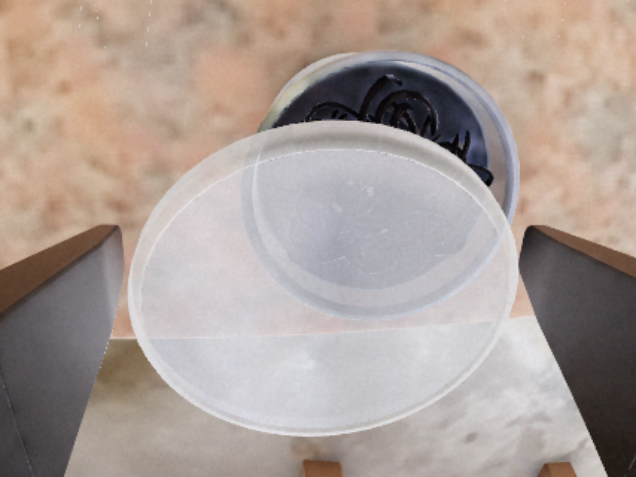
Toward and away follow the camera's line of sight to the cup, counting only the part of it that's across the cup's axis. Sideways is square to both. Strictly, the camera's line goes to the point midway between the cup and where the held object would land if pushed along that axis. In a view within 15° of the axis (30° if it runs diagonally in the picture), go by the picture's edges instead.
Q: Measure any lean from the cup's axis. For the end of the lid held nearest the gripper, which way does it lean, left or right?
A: left

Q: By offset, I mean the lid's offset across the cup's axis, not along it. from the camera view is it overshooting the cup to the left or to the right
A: to the left

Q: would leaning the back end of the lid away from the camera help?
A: no

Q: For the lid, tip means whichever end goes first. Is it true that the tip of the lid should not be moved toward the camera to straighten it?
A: Yes

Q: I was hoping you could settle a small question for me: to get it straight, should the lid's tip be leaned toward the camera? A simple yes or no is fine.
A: No
